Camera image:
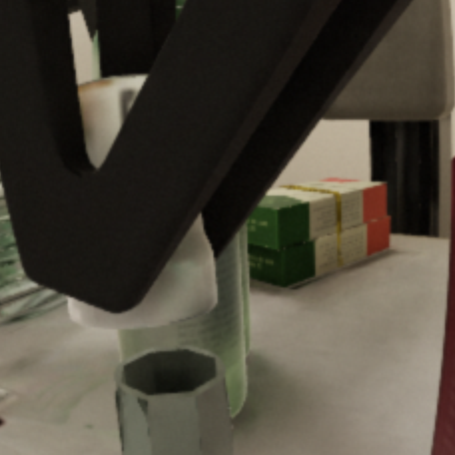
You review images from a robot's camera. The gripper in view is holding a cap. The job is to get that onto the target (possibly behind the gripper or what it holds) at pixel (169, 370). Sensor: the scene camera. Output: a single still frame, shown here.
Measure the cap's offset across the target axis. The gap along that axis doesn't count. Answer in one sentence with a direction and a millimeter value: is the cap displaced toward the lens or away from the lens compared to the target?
It is displaced 1.2 mm toward the lens.

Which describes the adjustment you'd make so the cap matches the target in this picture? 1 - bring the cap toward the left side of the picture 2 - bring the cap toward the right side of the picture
2

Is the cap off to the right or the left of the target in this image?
The left

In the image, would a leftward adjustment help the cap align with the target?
No

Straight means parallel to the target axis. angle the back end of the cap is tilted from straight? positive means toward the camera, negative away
-9°

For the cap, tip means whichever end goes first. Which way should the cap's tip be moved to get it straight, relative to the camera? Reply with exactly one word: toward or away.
away
